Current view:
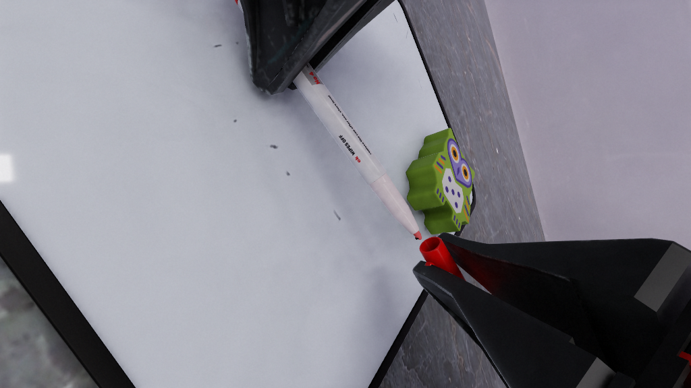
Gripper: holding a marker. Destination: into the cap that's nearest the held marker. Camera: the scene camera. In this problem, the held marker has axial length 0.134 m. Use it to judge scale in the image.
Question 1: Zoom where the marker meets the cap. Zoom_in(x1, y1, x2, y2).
zoom_in(370, 180, 470, 280)
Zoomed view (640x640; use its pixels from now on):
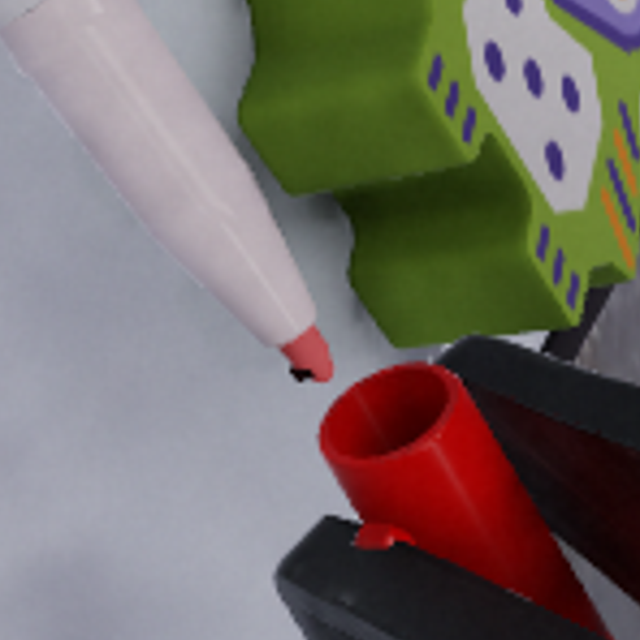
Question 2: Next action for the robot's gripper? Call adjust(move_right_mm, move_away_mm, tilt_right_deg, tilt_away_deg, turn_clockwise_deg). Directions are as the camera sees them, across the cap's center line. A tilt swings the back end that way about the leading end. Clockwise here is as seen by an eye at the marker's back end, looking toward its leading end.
adjust(2.4, -1.4, 5, -16, 0)
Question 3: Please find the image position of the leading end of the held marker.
(326, 381)
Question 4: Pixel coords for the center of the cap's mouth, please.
(387, 413)
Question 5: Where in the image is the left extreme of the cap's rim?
(329, 444)
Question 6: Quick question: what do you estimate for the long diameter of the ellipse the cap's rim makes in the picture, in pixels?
131 px
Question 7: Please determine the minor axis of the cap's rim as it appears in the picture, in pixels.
75 px
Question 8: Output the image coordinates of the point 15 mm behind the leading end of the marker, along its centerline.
(198, 204)
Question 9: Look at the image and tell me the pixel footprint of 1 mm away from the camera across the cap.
8.5
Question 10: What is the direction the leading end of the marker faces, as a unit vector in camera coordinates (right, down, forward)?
[0.59, 0.81, 0.04]
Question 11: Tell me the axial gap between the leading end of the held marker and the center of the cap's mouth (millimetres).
3.6 mm
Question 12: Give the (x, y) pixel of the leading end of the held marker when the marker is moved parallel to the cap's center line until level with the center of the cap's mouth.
(350, 419)
